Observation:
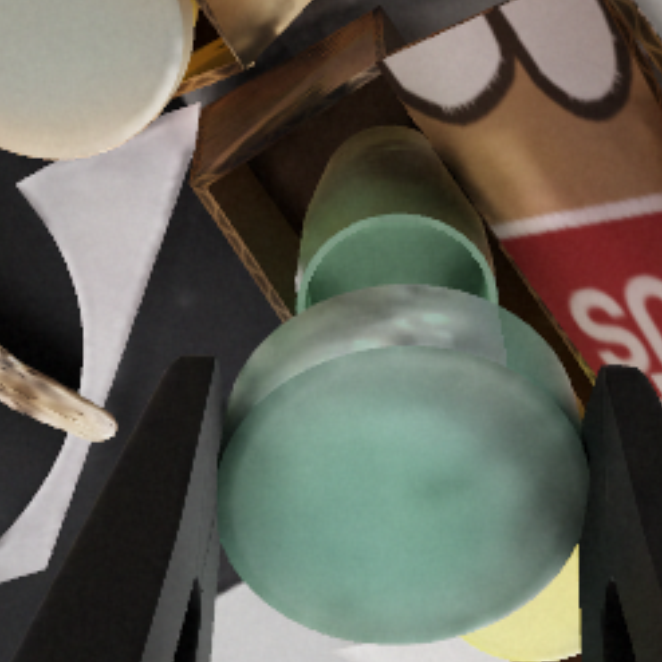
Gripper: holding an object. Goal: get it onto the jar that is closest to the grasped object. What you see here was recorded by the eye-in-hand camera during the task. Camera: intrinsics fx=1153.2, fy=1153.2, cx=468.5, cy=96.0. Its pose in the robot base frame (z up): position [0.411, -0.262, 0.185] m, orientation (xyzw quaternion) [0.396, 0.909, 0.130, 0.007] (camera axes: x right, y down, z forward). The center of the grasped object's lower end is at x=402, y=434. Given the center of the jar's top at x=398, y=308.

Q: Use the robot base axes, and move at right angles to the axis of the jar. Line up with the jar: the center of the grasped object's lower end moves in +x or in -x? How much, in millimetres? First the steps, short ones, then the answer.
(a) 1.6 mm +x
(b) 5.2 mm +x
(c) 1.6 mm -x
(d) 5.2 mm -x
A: Move right ≈ 0.4 mm, along [-0.72, 0.69, 0.00]
Move away from the camera ≈ 8.0 mm, along [0.69, 0.72, 0.00]
x: 0.4 × -0.72 + 8.0 × 0.69 = 5.2 mm
So: b

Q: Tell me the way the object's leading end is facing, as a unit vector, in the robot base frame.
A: [-0.11, -0.08, -0.99]

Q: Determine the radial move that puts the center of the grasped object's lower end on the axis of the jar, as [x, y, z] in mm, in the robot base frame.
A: [5.2, 6.1, 0.0]

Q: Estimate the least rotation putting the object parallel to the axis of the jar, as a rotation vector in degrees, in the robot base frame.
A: [5, -7, 0]

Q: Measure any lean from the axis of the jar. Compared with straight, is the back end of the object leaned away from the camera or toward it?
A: Away from the camera

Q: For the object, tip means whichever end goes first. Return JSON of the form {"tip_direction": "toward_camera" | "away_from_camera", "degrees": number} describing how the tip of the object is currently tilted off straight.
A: {"tip_direction": "toward_camera", "degrees": 8}

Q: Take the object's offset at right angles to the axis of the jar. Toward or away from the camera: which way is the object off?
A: Toward the camera

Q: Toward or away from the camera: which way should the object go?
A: Away from the camera
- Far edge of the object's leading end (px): x=413, y=570
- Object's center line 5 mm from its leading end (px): x=403, y=473
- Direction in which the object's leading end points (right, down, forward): [-0.07, -0.37, 0.93]
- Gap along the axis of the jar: 43.6 mm
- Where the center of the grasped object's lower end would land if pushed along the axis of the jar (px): x=390, y=249
